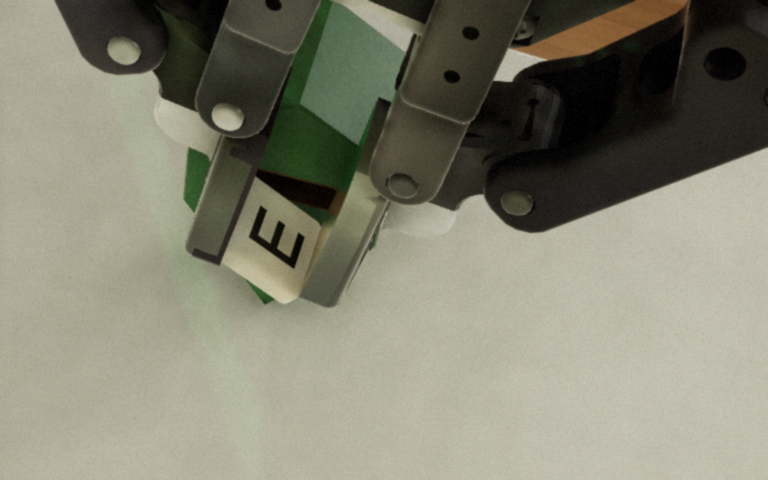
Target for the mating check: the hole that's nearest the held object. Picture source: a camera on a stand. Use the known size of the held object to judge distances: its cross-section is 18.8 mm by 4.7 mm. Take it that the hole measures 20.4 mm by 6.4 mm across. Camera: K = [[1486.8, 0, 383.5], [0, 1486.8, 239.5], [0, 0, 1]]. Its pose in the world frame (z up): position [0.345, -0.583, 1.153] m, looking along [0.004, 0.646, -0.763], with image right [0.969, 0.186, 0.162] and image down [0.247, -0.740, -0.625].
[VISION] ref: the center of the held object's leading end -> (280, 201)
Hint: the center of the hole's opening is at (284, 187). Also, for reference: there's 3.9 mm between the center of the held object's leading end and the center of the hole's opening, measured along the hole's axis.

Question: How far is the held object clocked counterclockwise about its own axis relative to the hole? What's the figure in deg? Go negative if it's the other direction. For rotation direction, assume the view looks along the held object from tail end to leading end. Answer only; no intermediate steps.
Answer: -31.7
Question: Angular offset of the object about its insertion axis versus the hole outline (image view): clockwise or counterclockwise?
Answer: clockwise
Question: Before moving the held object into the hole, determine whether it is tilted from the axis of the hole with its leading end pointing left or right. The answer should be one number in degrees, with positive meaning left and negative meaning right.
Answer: -1.4
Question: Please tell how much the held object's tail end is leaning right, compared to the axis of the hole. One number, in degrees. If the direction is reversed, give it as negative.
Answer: -1.4
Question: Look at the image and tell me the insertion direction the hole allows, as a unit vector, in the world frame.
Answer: [0.00, 1.00, 0.00]
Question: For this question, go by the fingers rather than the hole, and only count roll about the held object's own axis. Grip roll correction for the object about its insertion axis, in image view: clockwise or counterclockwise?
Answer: counterclockwise
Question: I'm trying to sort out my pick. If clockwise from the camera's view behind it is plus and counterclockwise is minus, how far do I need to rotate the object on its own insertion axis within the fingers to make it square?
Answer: -23.3°
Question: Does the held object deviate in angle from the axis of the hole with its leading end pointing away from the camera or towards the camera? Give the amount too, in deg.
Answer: Towards, 1.4°
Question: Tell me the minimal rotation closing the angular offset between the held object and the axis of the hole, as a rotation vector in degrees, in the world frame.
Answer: [-1, 0, 2]
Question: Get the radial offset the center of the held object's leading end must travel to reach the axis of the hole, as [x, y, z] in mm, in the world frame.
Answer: [0.0, 0.0, -0.1]
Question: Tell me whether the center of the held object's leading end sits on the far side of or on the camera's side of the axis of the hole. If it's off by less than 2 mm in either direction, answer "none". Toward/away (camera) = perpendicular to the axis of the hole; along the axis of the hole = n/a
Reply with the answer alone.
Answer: none
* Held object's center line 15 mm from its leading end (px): (259, 261)
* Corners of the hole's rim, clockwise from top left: (235, 163), (338, 190), (333, 211), (232, 185)
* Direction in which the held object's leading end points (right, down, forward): [0.21, -0.75, 0.63]
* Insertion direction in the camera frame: [0.19, -0.74, 0.65]
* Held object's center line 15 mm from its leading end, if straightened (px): (261, 260)
